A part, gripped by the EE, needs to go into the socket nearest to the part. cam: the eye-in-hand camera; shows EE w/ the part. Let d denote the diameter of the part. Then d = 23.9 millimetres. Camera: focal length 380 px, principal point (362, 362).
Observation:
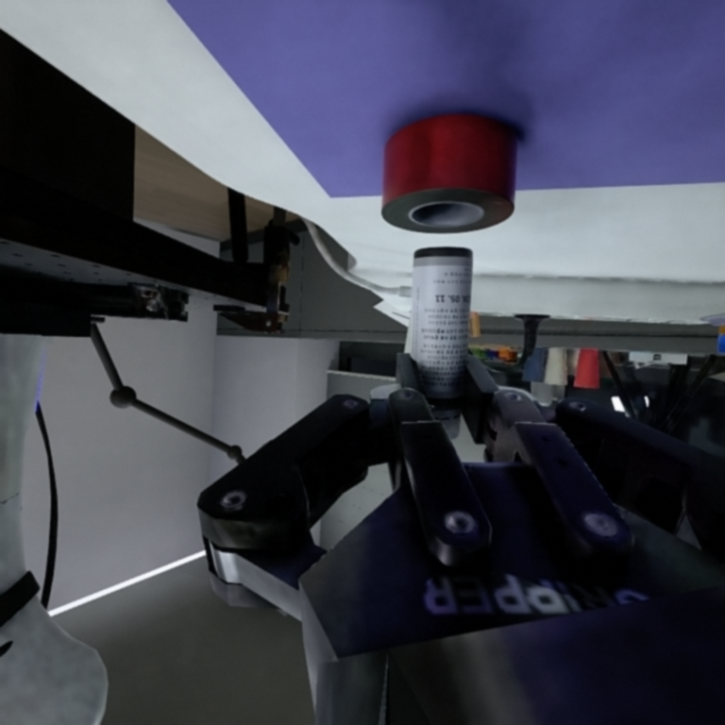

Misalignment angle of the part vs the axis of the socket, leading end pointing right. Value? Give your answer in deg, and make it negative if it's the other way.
-1
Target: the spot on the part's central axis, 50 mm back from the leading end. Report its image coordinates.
(437, 370)
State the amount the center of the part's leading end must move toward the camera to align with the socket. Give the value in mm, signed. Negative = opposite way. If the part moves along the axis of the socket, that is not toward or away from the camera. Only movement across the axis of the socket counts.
0.1
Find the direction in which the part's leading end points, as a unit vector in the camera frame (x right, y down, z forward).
[0.01, -0.98, -0.18]
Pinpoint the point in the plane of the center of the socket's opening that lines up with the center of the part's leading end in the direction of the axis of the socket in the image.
(445, 215)
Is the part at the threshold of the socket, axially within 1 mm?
No
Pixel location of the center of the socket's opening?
(445, 215)
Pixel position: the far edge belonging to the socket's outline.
(444, 226)
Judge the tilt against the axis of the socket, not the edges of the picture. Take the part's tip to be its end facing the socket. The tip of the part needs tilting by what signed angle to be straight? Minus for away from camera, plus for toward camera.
-8°
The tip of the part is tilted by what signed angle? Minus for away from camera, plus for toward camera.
+8°
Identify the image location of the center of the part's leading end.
(443, 249)
